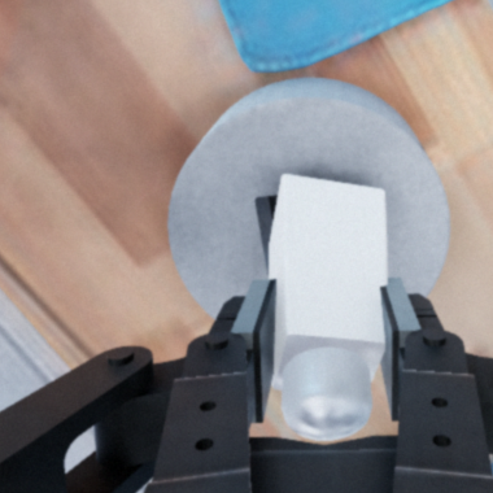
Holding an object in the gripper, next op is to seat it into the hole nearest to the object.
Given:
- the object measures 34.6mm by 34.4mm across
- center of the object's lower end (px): (324, 218)
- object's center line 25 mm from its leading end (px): (324, 274)
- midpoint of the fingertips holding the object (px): (327, 319)
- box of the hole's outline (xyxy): [254, 186, 361, 283]
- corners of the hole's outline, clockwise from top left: (254, 197), (352, 186), (361, 274), (269, 283)
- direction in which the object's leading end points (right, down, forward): [-0.01, -0.60, 0.80]
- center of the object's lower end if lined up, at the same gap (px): (308, 249)
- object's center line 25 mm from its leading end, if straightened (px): (323, 253)
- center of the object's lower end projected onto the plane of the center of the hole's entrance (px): (324, 207)

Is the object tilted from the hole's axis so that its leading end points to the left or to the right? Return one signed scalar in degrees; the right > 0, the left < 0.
-1.3

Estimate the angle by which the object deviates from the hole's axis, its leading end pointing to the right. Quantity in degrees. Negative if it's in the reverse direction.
-1.3

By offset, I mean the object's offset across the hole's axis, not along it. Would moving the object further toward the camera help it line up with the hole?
No

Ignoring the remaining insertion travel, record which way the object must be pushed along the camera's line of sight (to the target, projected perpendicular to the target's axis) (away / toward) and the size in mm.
Away, 12.0 mm

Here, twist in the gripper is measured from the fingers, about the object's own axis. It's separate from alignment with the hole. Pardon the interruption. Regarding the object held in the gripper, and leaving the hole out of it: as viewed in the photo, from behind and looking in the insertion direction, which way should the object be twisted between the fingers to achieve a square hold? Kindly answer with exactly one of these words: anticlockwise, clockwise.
anticlockwise

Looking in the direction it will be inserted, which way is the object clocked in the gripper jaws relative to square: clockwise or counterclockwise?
Clockwise

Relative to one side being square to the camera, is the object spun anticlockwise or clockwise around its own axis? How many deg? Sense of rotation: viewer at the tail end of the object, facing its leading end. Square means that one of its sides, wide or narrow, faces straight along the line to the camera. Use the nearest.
11.1 degrees clockwise

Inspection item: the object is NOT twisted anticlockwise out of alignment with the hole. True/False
True

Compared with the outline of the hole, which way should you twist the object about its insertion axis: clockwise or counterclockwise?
Twist it counterclockwise.

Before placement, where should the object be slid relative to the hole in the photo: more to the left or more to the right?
It should be slid more to the left.

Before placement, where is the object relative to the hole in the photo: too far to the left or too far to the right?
It's too far to the right.

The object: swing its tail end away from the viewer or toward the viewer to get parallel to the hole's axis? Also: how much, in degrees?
18.1 degrees toward

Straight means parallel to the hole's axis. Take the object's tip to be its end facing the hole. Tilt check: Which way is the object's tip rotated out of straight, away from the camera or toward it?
The tip is rotated 18.1° toward the camera.
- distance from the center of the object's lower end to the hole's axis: 13.0 mm
